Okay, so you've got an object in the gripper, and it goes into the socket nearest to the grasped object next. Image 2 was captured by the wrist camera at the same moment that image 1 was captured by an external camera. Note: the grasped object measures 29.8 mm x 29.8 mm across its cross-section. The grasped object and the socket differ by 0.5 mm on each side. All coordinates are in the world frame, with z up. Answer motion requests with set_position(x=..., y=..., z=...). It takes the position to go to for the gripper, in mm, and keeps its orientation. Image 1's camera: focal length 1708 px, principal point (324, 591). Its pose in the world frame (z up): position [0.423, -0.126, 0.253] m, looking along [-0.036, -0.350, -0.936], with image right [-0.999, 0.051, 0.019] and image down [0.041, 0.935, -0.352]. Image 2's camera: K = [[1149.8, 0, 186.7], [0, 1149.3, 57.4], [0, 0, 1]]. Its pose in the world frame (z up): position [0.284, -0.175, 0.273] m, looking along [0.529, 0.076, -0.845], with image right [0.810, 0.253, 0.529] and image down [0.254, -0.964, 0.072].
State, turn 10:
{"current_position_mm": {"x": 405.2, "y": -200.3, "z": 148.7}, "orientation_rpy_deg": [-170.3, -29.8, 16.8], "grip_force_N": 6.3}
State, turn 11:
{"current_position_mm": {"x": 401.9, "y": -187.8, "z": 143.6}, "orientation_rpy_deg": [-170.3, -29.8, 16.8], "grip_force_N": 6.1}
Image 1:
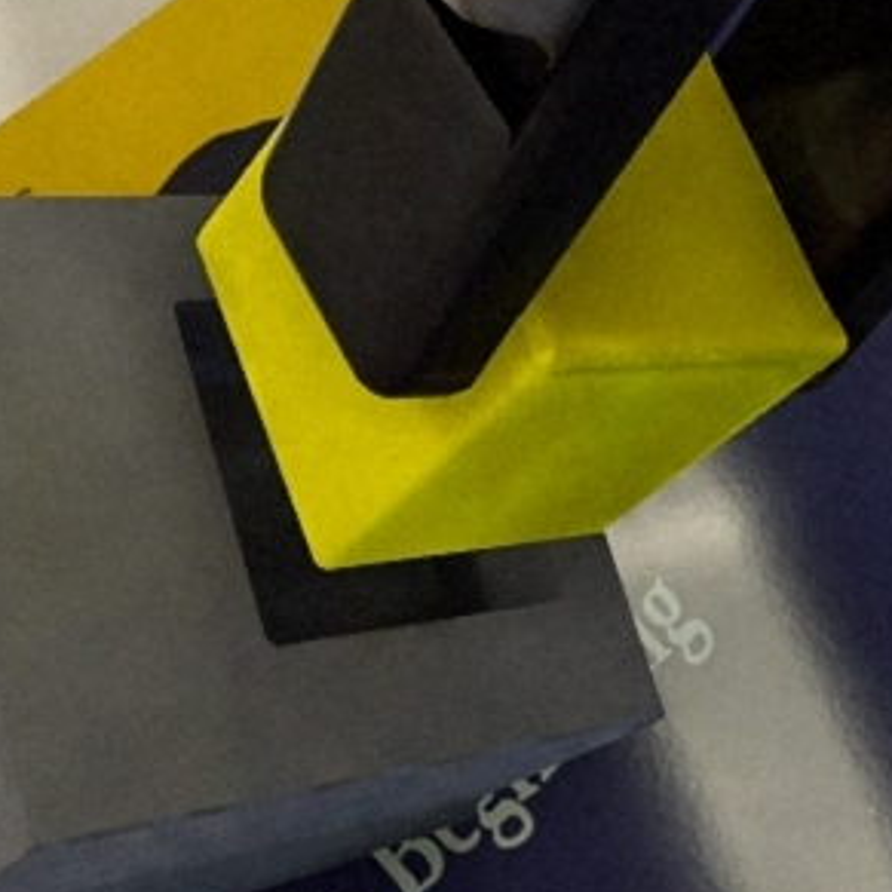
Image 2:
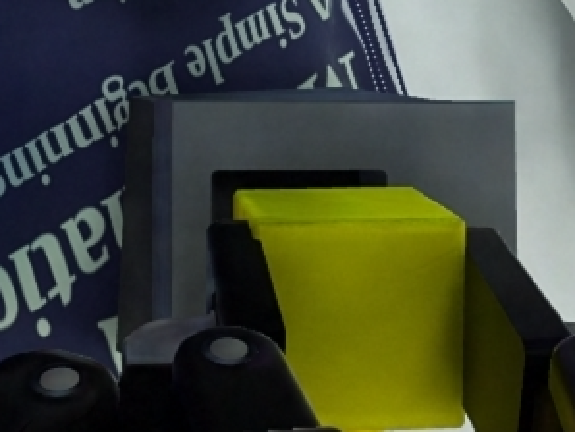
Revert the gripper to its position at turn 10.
set_position(x=405.2, y=-200.3, z=148.7)
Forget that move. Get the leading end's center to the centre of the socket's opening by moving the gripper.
set_position(x=403.7, y=-186.6, z=134.4)
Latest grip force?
6.1 N
